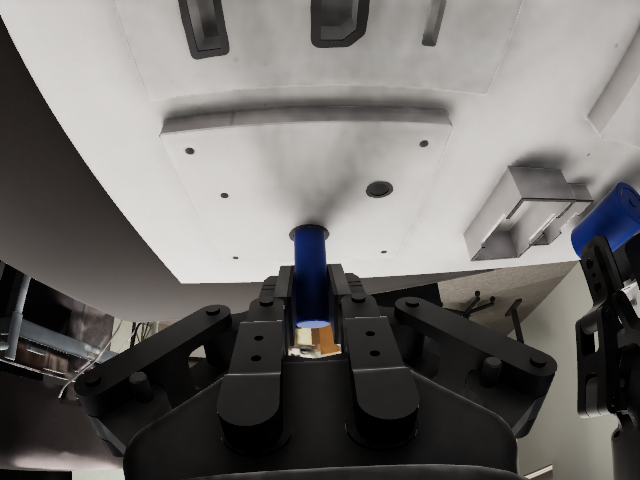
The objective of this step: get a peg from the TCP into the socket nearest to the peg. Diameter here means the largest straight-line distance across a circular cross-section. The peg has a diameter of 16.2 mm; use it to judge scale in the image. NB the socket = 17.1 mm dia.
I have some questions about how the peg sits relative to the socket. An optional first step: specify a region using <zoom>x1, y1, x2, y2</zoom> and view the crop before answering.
<zoom>250, 180, 410, 340</zoom>
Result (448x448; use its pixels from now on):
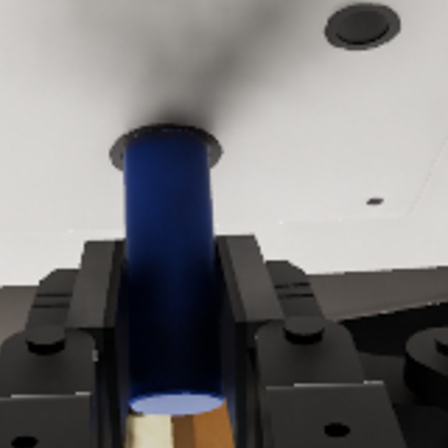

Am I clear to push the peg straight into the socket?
Not yet. Move the peg 2.6 mm farther from the camera. Then guide it straight in.
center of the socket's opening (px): (166, 154)
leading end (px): (166, 149)
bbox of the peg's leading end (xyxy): [123, 127, 208, 169]
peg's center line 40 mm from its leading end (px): (174, 354)
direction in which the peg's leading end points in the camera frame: [-0.05, -0.88, 0.47]
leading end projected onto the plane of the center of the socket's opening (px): (165, 147)
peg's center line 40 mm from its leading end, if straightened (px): (175, 352)
